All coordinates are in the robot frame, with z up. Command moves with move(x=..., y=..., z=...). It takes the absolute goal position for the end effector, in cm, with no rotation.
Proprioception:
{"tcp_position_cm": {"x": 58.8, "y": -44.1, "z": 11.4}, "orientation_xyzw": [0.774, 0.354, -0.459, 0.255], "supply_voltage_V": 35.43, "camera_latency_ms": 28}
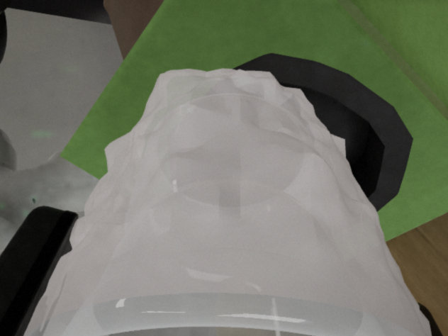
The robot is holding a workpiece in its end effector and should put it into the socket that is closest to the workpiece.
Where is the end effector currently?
{"x": 58.8, "y": -44.1, "z": 11.4}
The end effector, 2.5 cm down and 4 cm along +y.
move(x=58.8, y=-40.1, z=8.9)
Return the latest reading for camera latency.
28 ms
